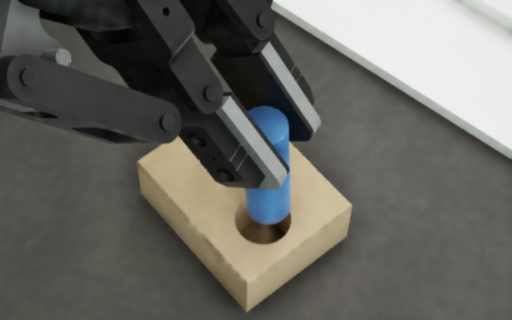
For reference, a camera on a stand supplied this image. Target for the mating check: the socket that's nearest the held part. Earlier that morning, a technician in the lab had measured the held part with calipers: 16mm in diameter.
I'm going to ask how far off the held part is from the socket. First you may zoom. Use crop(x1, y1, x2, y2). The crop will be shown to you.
crop(170, 80, 350, 260)
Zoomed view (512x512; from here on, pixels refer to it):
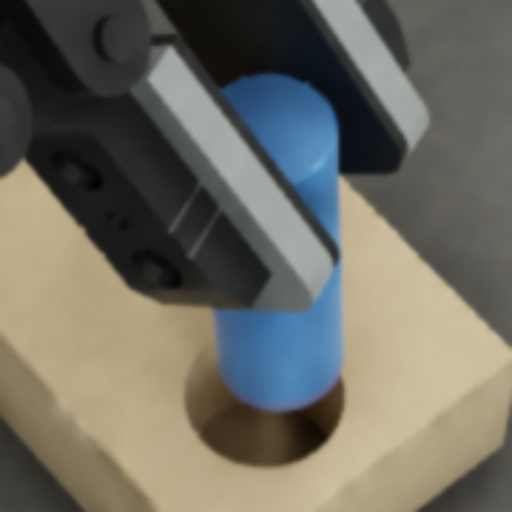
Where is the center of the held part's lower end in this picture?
x=280, y=358
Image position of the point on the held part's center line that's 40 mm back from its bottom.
x=268, y=177
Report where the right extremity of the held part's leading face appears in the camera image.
x=344, y=359
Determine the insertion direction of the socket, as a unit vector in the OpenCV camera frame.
[-0.01, 0.52, 0.86]
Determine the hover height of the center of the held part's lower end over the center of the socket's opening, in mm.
2.7 mm
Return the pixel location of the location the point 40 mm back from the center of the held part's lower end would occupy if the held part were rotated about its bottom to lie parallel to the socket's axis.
x=288, y=189
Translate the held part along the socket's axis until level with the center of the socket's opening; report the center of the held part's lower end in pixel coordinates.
x=280, y=368
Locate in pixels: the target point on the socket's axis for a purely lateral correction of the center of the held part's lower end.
x=264, y=384
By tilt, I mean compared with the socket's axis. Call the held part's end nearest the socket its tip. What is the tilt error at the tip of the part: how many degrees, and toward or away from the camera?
2.2° toward the camera
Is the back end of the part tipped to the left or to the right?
left
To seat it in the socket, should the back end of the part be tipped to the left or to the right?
right
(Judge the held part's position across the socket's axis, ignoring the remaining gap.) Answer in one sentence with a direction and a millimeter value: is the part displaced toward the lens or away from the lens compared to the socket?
It is displaced 3.9 mm away from the lens.
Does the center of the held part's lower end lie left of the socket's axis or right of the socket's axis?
Right
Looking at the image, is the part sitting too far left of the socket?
No
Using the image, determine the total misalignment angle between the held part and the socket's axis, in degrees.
4.0°
